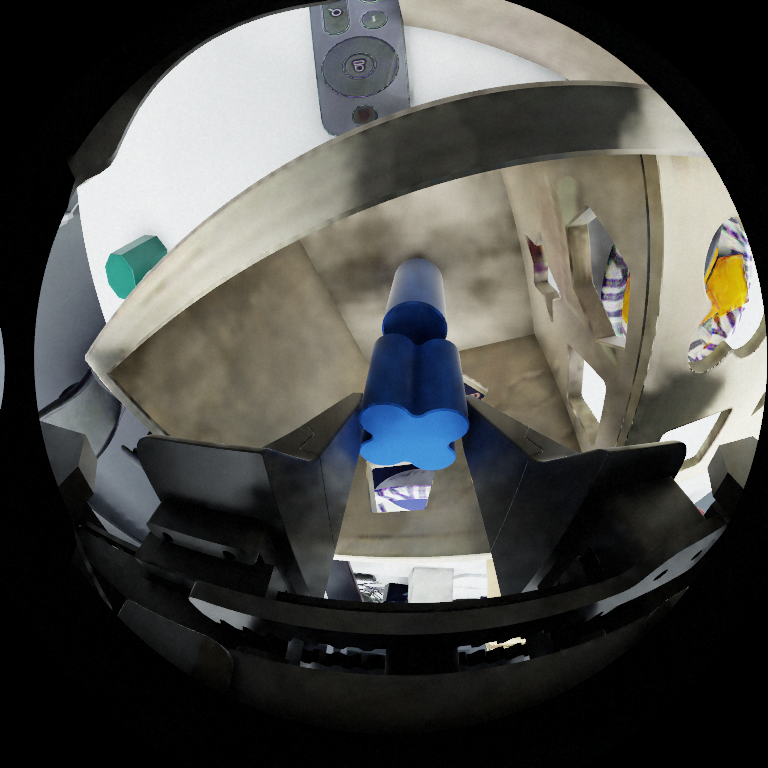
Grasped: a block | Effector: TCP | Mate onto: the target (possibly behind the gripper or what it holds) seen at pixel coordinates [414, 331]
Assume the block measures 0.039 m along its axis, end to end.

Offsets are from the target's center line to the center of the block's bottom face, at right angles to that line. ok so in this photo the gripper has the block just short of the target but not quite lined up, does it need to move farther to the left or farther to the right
farther to the left
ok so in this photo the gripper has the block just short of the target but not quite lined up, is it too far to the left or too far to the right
too far to the right
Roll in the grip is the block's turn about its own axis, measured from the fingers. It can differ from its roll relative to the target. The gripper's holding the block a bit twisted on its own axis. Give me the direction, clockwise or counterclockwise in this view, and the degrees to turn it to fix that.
Counterclockwise, 3°
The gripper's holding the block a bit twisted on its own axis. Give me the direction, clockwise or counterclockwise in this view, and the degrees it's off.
Clockwise, 3°
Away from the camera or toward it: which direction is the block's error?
Away from the camera.
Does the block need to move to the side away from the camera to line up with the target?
No
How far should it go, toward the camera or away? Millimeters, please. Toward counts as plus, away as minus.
+14.0 mm
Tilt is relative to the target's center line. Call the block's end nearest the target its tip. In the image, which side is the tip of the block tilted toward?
Left
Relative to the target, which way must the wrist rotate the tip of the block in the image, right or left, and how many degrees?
Right, 2 degrees
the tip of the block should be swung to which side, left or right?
right
